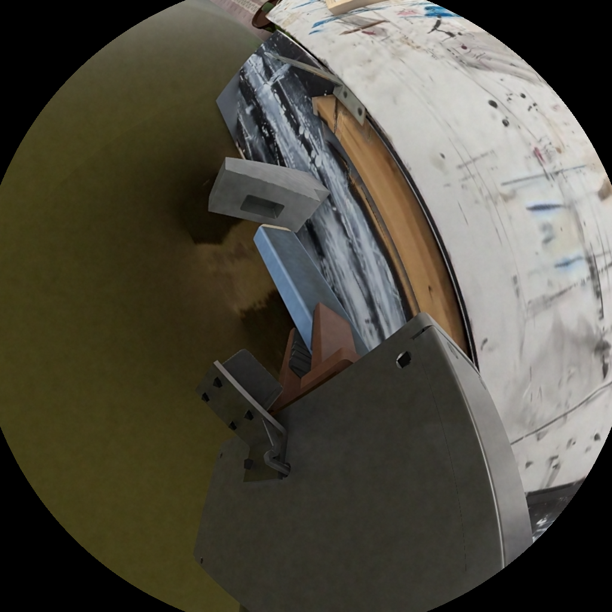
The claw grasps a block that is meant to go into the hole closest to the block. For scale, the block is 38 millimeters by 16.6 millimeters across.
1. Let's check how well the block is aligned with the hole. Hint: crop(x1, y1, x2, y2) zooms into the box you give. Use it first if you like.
crop(200, 110, 390, 300)
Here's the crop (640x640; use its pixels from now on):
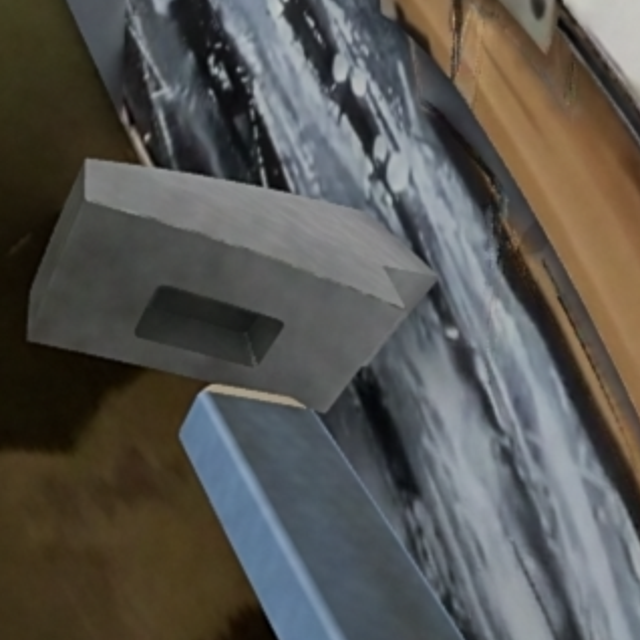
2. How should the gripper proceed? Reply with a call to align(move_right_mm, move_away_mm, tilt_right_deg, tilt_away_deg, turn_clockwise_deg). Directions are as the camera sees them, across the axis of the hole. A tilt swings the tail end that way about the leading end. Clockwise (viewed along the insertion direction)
align(-3.1, -16.8, -11, 1, 0)
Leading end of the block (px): [242, 412]
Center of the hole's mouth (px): [210, 327]
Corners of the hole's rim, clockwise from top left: [158, 282], [287, 322], [256, 369], [131, 336]
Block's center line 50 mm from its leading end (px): [315, 537]
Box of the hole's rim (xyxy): [131, 282, 287, 369]
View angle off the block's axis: 44 degrees
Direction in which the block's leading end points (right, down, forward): [-0.44, -0.79, 0.43]
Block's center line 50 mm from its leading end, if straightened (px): [278, 552]
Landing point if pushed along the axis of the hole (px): [230, 368]
